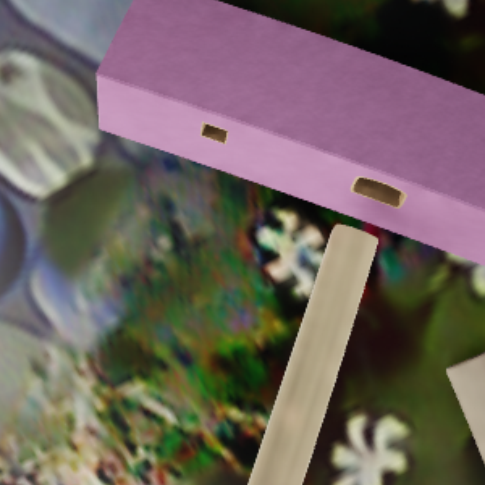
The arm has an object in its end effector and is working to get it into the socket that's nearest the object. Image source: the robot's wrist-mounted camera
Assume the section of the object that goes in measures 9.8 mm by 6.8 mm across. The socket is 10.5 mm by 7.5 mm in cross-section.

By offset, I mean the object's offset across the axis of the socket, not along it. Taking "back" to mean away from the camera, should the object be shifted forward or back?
forward
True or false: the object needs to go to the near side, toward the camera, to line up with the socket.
True
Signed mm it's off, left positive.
2 mm
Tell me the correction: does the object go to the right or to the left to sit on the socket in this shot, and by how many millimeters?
To the right, 2 millimeters
